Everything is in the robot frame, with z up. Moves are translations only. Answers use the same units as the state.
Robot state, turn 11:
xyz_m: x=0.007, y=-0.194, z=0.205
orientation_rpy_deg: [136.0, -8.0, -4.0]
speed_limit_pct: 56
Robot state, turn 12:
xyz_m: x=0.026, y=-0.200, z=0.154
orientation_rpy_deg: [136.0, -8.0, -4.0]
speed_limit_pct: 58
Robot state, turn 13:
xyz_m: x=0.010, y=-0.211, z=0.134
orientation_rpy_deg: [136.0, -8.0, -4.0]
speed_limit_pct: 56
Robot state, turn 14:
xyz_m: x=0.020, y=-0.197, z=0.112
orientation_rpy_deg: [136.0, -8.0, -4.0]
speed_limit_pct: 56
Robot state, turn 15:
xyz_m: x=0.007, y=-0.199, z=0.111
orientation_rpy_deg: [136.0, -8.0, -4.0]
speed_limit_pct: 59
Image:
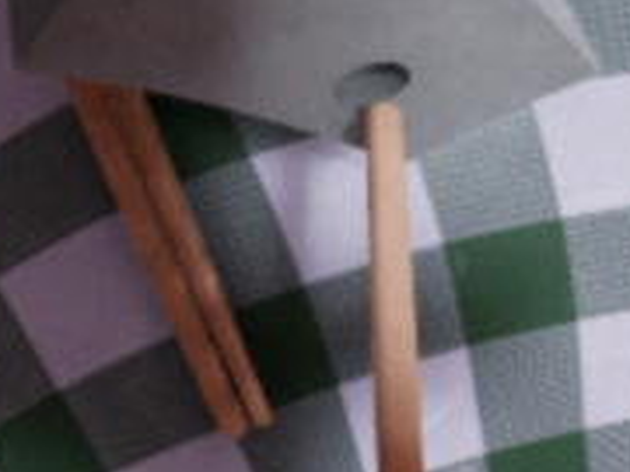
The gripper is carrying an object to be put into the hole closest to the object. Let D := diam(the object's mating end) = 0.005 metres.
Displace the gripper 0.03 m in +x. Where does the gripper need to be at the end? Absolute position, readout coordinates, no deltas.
x=0.037, y=-0.199, z=0.111
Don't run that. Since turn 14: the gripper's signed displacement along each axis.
x=-0.013, y=-0.002, z=-0.001
